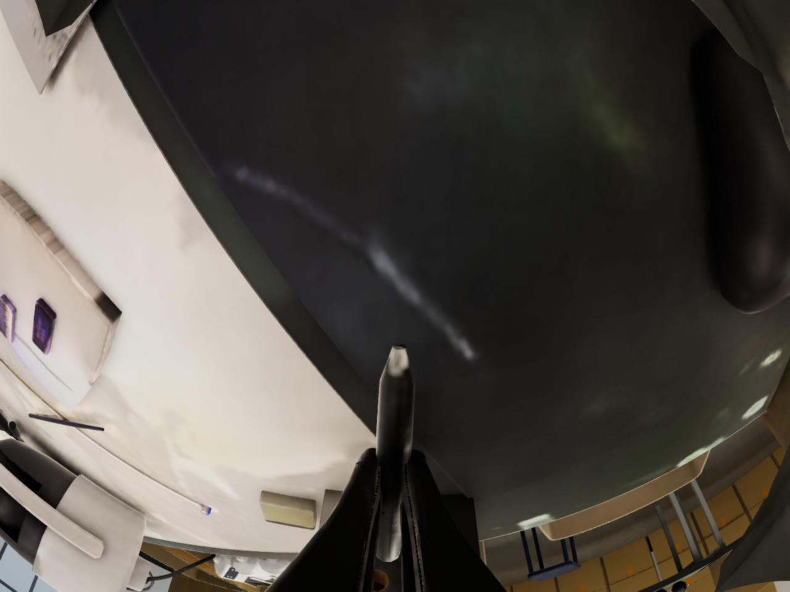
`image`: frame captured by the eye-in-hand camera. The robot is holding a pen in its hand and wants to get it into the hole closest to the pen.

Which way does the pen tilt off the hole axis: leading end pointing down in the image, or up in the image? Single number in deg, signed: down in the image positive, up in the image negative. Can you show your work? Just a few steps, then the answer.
Leading end at (387, 551)
50 mm back along its center line: (392, 471)
If it were straight, that would be at (393, 499)
The difference has a component of 30.0 px up in the image
At about 3.12 px/mm, that's 30.0 / 3.12 = 9.6 mm
Its back end leans asin(9.6 / 50) = 11° that way, so its leading end points down in the image
Final answer: 11
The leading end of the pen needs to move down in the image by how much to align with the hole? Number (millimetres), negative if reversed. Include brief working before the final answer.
Leading end at (387, 551), hole at (375, 580)
Gap along the axis ≈ 35.4 mm
Pushed straight in, it lands at (385, 571)
Its miss has a component of 9.5 px up in the image
Scale that way ≈ 1.92 px/mm
Offset = 9.5 / 1.92 = 4.9 mm
Final answer: 4.9
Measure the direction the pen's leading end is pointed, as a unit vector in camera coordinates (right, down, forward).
[-0.04, 0.94, 0.34]
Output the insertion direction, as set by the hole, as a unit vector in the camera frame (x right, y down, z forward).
[-0.05, 0.85, 0.52]
